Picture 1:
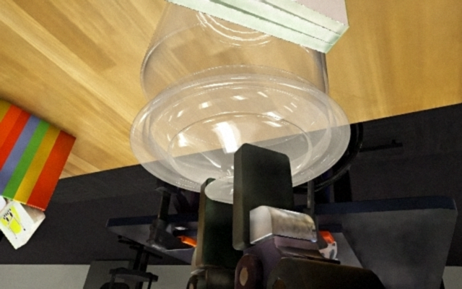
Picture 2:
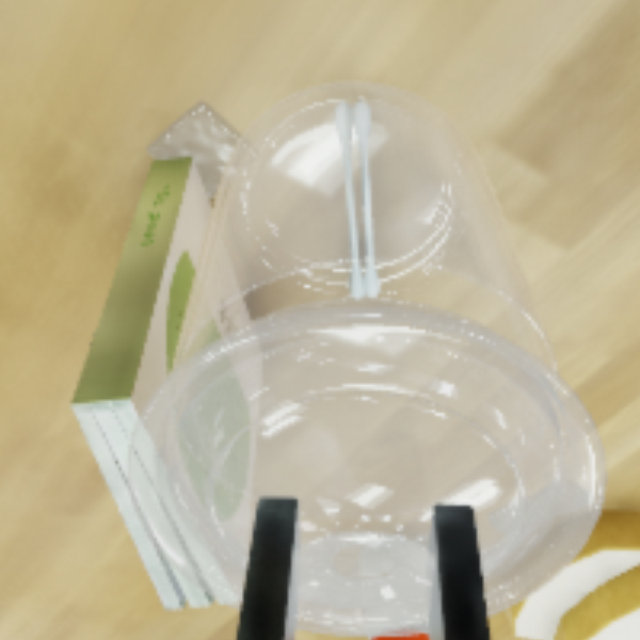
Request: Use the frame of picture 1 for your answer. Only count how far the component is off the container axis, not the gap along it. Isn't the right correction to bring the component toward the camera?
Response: Yes

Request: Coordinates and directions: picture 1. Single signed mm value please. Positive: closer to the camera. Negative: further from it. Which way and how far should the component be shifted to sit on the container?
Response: 1.3

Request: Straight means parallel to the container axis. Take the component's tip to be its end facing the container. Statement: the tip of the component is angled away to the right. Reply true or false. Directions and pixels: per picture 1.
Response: false

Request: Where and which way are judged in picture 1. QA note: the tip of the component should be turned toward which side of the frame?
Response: Right

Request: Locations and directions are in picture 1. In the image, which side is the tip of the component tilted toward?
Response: Left

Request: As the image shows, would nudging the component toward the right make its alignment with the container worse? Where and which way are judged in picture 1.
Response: Yes

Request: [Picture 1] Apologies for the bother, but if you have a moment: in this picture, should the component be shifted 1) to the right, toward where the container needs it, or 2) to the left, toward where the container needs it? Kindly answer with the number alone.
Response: 2
